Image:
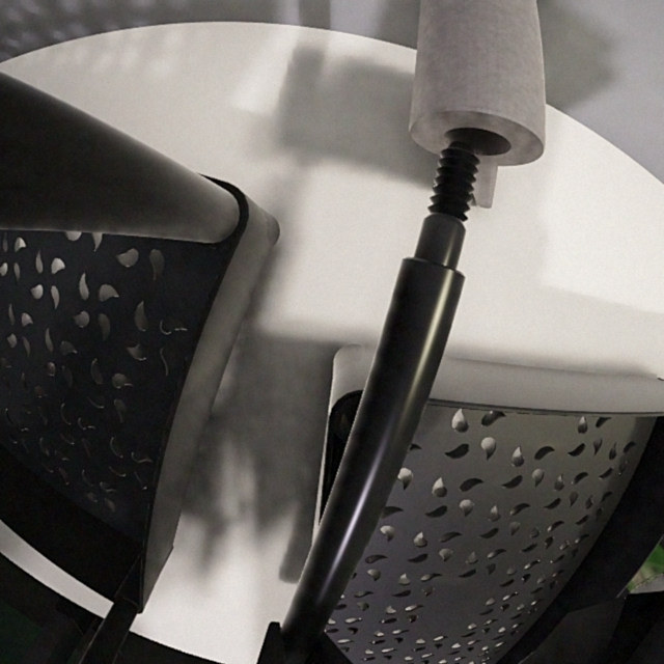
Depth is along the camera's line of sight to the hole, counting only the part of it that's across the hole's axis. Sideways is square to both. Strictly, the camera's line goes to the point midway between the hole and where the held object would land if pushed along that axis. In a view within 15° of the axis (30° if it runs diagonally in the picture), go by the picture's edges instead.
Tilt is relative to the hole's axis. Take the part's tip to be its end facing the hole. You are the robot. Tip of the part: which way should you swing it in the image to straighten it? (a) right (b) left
b
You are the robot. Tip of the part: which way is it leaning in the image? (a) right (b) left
a
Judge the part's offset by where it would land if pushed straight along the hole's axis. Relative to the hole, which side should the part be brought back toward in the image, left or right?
Right
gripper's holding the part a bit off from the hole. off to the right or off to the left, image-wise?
to the left
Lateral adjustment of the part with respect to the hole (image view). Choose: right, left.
Right
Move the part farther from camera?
Yes
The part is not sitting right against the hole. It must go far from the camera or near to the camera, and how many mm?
Far from the camera, by 2.5 mm.
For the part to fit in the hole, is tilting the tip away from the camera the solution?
No
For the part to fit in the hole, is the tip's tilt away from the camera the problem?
Yes
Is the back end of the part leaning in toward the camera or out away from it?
toward
